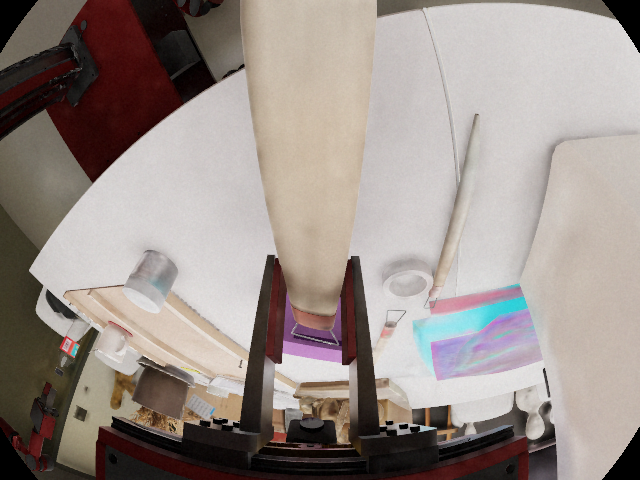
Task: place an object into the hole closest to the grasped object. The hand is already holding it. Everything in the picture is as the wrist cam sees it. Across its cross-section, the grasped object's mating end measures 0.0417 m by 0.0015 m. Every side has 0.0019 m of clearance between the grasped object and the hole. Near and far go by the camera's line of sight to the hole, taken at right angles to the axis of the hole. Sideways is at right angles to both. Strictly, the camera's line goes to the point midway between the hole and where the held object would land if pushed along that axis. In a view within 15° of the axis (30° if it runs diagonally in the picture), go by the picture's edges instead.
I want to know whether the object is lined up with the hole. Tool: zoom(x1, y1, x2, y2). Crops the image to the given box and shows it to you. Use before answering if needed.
zoom(200, 240, 380, 420)
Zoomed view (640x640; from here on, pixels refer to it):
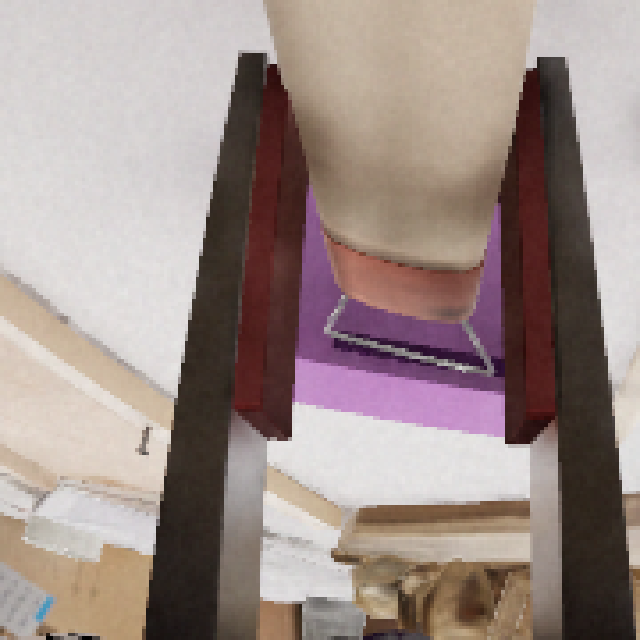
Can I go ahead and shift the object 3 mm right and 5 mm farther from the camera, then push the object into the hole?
No. Swing the object's tail end 5° right and 10° farther from the camera, pivoting on its leading end. Roll it 7° counterclockwise, as seen from its tail end. Then make that move, and guide it straight in.
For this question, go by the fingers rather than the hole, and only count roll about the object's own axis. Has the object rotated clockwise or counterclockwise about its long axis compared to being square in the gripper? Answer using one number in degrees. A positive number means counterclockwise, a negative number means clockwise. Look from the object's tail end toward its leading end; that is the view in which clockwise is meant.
-14
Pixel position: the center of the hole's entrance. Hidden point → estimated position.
(423, 355)
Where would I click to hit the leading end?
(408, 354)
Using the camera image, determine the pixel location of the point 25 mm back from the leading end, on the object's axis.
(407, 328)
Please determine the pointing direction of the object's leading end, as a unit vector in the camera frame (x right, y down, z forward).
[-0.01, 0.58, 0.81]
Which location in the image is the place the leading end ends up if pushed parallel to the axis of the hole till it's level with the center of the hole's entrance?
(404, 366)
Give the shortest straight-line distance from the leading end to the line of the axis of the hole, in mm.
6
